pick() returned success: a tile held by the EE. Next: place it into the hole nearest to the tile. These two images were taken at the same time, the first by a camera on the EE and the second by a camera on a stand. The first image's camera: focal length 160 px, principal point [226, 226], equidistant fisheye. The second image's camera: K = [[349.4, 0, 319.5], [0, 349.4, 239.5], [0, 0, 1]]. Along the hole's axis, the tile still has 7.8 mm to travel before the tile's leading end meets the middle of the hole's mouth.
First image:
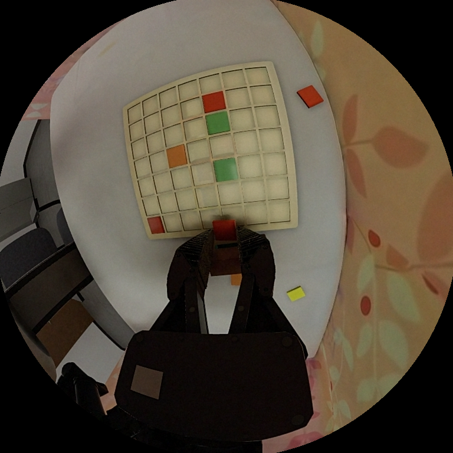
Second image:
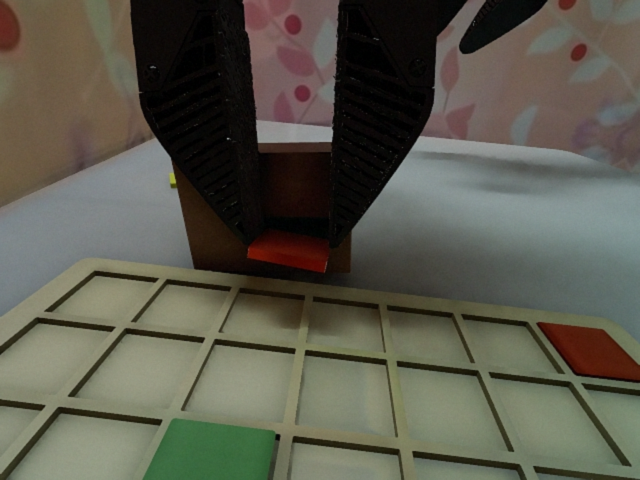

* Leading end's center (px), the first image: [226, 239]
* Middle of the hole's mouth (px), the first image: [229, 245]
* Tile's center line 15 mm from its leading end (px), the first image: [224, 228]
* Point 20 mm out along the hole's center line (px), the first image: [227, 229]
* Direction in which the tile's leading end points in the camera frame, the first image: [0.14, 0.85, 0.51]
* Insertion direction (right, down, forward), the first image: [0.15, 0.93, 0.35]
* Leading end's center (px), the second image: [298, 238]
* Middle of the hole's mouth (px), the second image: [294, 228]
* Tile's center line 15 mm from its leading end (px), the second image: [291, 250]
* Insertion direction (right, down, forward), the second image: [0.07, -0.44, 0.90]
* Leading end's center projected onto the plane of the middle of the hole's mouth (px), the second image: [301, 230]
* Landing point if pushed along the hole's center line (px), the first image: [227, 245]
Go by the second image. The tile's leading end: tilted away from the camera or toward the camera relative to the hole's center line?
Away
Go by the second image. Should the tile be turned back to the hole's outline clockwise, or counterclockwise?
counterclockwise
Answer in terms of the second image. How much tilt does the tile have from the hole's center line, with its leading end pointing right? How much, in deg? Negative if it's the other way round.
4
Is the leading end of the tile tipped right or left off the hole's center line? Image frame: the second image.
Right
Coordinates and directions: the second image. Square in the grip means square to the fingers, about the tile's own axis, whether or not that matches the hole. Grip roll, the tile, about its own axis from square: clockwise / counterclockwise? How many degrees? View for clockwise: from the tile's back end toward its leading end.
10 deg clockwise
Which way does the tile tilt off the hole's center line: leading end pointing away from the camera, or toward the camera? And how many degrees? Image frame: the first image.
10 deg away
